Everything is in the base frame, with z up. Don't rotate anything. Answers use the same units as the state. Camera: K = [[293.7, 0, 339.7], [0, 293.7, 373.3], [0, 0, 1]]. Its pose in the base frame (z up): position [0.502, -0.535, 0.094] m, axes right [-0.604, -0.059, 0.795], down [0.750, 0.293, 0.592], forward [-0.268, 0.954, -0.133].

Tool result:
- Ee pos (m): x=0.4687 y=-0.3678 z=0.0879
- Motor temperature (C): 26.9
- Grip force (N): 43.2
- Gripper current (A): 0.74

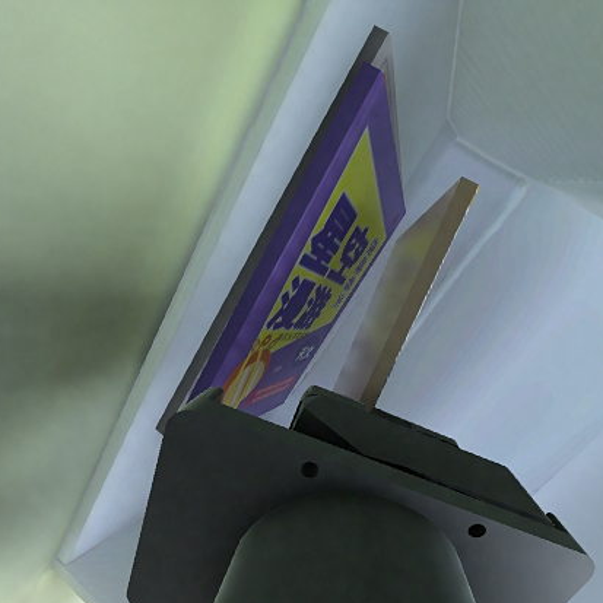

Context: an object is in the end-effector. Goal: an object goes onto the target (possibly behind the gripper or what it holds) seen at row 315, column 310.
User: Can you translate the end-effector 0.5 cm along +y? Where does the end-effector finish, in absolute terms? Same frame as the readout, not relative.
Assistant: x=0.4687 y=-0.3628 z=0.0879
